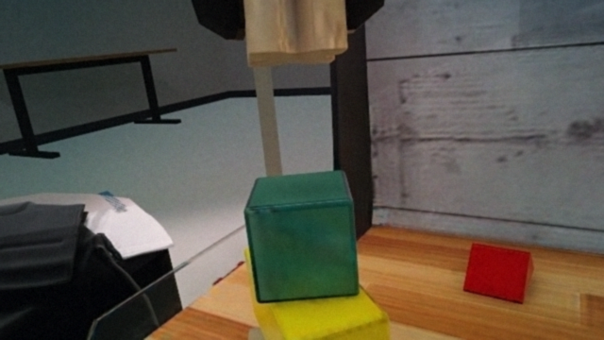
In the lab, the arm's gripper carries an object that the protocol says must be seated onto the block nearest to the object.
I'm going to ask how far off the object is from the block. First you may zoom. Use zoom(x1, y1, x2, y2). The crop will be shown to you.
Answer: zoom(140, 0, 460, 320)
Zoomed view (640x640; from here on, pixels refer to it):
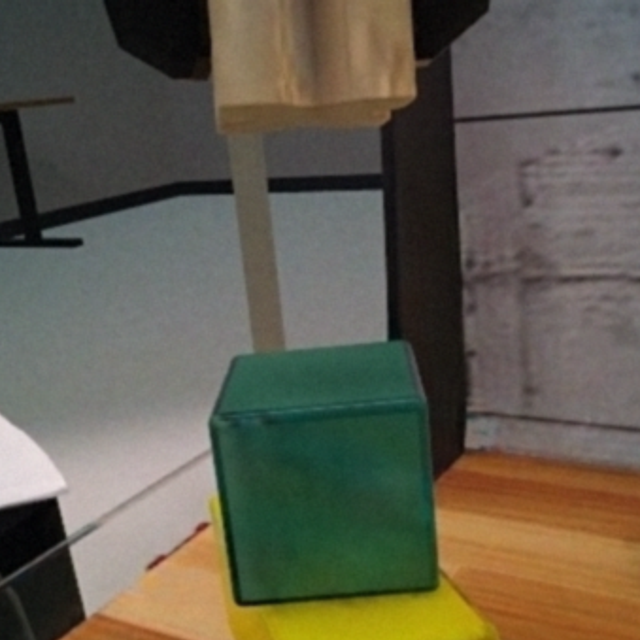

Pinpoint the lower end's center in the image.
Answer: [309, 118]

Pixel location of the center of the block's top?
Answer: [318, 373]

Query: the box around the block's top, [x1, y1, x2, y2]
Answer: [205, 336, 427, 418]

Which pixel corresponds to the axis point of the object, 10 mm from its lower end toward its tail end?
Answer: [304, 41]

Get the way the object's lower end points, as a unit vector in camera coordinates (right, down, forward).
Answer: [0.07, 0.99, 0.11]

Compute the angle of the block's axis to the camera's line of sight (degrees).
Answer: 71°

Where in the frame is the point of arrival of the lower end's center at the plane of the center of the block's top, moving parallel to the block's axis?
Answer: [336, 376]

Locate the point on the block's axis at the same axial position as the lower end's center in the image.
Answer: [290, 119]

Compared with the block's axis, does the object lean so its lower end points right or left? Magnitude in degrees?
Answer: left, 2°

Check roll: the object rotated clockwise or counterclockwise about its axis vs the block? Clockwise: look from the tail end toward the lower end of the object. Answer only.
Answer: counterclockwise

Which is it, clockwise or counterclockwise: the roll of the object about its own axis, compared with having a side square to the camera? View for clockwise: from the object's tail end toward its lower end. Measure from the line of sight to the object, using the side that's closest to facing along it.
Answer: counterclockwise

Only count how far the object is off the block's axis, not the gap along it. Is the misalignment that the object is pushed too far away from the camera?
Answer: No

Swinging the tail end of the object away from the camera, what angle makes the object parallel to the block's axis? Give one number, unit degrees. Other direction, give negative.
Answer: -10

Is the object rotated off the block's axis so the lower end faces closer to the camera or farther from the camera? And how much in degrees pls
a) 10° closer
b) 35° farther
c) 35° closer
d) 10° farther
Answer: a

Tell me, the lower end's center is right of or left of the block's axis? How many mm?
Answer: right, 3 mm

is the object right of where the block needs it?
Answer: yes
